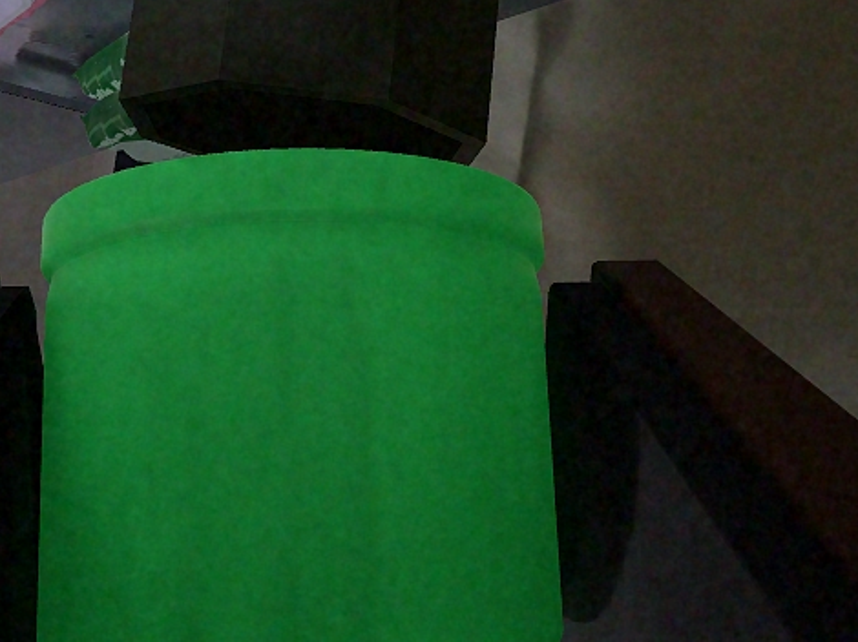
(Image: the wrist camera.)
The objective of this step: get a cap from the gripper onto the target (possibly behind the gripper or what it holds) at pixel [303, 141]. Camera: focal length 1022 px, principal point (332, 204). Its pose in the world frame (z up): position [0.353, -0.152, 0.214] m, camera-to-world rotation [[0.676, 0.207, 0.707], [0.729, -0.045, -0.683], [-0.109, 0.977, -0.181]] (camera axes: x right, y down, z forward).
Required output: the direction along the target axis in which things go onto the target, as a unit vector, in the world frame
[0.00, 0.00, -1.00]
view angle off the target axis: 76.3°

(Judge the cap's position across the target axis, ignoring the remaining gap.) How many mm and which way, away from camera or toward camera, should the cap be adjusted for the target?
3.6 mm away from the camera.

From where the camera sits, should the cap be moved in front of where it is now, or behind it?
behind
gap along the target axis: 6.6 mm

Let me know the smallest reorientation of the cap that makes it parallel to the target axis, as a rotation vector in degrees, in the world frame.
[10, -1, 0]

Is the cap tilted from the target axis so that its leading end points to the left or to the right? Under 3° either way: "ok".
left
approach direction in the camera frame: [0.11, -0.98, 0.18]
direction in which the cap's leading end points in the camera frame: [-0.03, -0.96, 0.29]
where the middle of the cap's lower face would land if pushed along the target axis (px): (306, 128)

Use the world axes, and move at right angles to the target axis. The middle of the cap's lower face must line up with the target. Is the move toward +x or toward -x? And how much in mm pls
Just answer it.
2.4 mm +x
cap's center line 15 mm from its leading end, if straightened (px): (265, 475)

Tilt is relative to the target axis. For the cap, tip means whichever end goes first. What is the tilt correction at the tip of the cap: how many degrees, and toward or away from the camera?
7.0° toward the camera

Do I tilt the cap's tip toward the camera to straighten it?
Yes.
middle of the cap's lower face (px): (294, 229)
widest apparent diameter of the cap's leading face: 496 px
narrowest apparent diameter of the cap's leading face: 137 px
